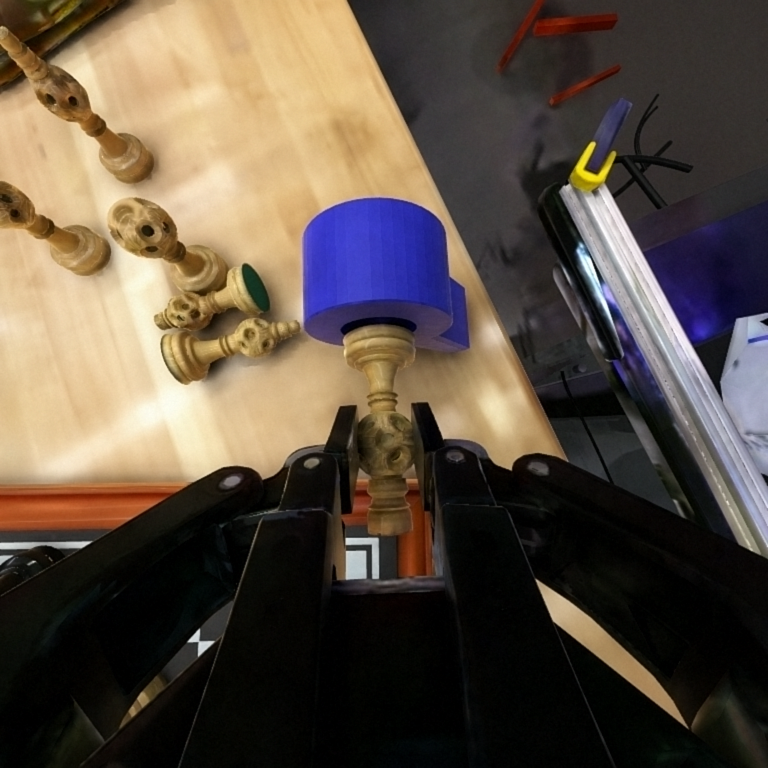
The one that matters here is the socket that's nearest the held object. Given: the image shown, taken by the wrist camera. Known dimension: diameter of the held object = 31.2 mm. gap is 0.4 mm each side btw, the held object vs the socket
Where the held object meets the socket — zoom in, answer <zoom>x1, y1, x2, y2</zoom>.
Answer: <zoom>230, 310, 540, 620</zoom>
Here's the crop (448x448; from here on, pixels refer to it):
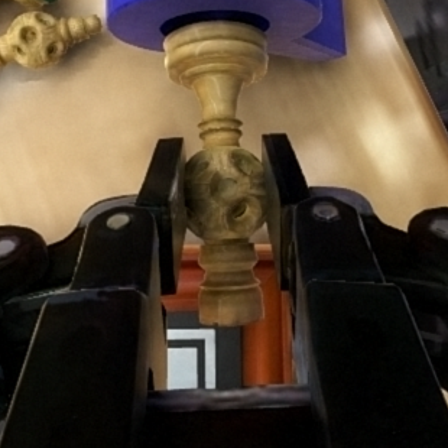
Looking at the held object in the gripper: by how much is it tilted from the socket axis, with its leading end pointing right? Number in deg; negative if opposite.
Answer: 0
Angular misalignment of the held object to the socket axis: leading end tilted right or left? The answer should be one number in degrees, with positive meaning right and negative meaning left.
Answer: 0
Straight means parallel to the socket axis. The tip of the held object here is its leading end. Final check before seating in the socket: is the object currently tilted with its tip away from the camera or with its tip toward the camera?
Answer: It is tilted with its tip 9° away from the camera.
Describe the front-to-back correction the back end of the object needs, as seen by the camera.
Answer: Leaning away from the camera
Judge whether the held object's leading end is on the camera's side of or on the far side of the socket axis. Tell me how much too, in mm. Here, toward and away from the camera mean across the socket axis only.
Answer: 4.2 mm to the far side
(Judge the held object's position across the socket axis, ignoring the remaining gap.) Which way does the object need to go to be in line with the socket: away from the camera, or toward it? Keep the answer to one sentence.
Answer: It needs to go toward the camera.
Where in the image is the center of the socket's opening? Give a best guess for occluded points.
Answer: (214, 29)
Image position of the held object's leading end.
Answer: (215, 45)
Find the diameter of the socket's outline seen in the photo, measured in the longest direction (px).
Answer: 111
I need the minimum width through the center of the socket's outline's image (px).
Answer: 34
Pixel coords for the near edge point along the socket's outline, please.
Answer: (214, 10)
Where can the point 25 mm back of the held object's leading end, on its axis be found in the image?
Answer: (219, 126)
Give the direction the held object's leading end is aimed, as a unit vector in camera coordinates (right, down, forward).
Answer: [-0.05, -0.96, 0.28]
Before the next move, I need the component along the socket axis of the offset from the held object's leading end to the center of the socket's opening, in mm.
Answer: 3.7
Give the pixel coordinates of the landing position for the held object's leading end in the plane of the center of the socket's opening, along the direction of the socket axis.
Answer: (215, 33)
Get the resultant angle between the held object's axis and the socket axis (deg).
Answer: 9
